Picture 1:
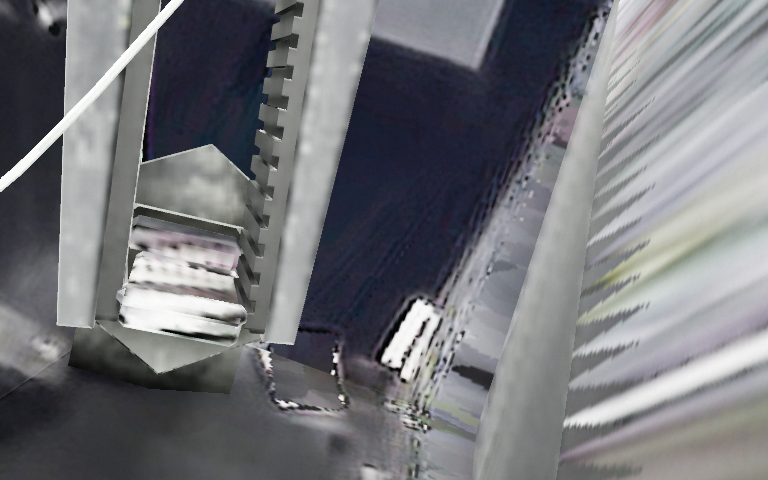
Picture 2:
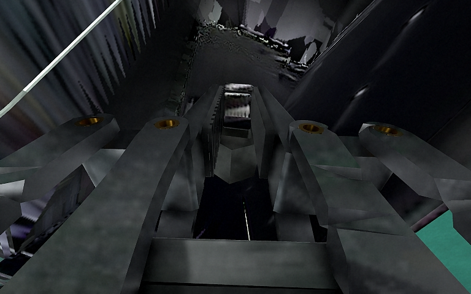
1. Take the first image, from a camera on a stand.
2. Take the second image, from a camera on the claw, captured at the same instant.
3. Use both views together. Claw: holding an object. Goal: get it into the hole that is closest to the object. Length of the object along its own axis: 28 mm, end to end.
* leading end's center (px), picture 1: (185, 256)
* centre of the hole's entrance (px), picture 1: (185, 258)
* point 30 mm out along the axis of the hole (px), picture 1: (189, 265)
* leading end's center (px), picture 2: (236, 127)
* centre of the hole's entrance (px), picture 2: (235, 129)
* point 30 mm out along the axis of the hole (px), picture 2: (239, 88)
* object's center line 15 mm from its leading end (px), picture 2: (238, 105)
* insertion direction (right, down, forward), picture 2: [-0.06, 0.73, 0.68]
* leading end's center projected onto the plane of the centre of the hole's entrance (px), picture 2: (235, 130)
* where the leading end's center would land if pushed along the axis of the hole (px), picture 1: (184, 256)

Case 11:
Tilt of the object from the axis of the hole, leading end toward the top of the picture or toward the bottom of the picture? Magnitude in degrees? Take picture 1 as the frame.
16 deg up

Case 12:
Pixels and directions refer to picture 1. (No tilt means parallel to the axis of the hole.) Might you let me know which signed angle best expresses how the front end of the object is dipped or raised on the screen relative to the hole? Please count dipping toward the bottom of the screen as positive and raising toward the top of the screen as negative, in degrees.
-16°

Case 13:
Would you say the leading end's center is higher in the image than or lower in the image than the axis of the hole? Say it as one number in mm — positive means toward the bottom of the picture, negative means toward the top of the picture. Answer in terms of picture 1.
-0.4

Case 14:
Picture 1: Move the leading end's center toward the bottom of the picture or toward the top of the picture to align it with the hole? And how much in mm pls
0.4 mm down

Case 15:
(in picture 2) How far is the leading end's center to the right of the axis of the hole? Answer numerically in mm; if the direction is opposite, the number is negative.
0.2

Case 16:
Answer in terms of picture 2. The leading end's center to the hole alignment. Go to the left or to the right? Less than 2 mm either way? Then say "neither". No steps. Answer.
neither

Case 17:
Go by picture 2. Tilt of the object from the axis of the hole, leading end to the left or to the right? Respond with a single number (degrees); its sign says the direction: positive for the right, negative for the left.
0

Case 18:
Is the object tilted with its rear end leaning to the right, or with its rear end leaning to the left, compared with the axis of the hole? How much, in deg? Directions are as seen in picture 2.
0 deg
